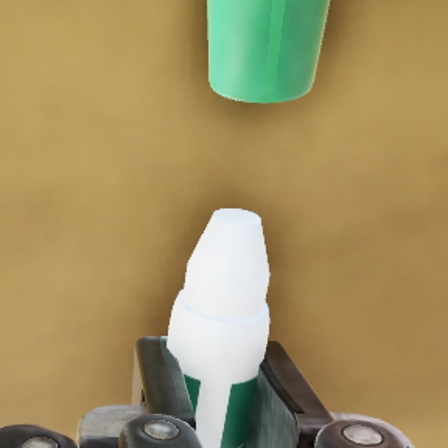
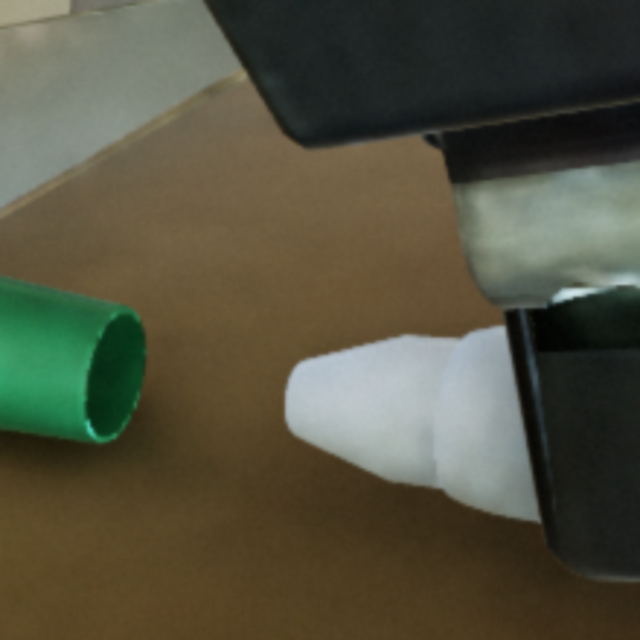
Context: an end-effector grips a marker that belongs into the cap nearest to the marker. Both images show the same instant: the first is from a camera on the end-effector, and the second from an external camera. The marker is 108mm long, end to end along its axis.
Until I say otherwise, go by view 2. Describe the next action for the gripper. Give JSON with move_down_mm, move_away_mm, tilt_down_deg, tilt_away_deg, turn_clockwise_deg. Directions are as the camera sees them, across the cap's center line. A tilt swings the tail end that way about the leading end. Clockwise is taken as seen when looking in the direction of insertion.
{"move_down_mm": 1.5, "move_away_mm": 3.6, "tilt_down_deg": 4, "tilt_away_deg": 9, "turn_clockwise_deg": 0}
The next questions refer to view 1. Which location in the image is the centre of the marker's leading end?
(237, 216)
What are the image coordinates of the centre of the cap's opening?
(260, 84)
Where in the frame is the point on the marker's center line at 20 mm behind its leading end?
(220, 318)
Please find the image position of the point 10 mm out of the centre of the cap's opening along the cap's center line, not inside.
(254, 141)
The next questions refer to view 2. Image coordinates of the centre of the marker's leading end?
(303, 398)
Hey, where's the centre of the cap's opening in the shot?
(115, 375)
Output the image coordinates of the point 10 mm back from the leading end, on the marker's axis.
(400, 408)
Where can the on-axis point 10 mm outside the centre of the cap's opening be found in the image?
(198, 391)
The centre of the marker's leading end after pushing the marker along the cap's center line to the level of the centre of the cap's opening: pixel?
(105, 360)
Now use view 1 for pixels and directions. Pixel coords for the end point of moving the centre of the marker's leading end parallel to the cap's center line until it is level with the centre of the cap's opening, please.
(247, 91)
